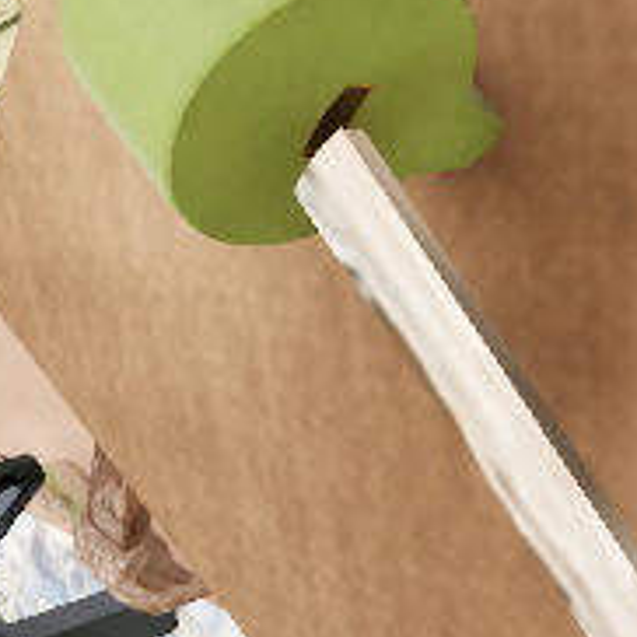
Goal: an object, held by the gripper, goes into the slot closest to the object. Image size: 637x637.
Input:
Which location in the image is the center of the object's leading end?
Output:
(324, 162)

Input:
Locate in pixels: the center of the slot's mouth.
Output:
(333, 123)

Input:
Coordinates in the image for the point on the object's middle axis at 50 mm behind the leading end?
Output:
(522, 459)

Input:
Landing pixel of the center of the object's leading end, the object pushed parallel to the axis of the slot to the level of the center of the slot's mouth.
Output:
(299, 128)

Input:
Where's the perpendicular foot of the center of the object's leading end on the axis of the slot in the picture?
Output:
(358, 156)

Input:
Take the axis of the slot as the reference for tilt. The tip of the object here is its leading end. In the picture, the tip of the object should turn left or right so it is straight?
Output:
left

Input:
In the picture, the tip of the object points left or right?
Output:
right

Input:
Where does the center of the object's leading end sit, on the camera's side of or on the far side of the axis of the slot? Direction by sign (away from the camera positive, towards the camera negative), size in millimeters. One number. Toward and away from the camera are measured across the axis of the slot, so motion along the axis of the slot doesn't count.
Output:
-3.9

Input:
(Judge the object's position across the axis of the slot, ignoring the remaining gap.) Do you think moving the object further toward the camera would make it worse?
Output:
Yes
